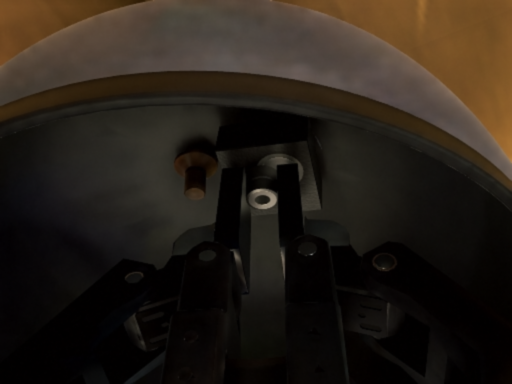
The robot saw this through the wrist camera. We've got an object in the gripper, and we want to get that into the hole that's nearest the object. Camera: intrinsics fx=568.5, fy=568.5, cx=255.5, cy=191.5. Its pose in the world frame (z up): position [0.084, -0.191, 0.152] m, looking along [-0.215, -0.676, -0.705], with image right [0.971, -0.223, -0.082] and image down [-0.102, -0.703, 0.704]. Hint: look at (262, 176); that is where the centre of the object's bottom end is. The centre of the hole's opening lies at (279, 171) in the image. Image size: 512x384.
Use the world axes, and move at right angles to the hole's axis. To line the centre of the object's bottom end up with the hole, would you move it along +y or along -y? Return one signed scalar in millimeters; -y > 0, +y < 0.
0.9

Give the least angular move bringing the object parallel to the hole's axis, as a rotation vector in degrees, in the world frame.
[-5, -4, 0]

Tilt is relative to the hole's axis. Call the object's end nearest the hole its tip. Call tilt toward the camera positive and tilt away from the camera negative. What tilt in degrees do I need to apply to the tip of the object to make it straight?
-4°

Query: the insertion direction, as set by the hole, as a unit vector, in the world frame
[0.00, 0.00, -1.00]

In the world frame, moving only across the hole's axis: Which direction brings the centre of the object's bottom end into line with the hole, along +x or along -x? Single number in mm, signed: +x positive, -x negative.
5.4

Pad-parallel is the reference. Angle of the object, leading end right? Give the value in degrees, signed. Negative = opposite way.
0

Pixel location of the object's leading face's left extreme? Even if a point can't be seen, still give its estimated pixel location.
(245, 175)

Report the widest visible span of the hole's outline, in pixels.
38

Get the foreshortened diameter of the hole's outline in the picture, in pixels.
28

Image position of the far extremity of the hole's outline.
(278, 185)

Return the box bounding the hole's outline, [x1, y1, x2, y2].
[260, 157, 298, 185]

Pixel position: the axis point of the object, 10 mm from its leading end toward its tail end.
(262, 199)

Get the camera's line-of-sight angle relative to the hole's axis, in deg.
43

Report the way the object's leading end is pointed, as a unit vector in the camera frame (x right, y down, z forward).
[0.00, -0.76, 0.65]

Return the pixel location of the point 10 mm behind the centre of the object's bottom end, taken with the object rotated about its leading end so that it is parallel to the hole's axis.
(260, 198)

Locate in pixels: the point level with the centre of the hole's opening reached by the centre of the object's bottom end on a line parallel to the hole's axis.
(262, 171)

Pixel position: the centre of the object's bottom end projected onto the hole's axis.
(279, 176)
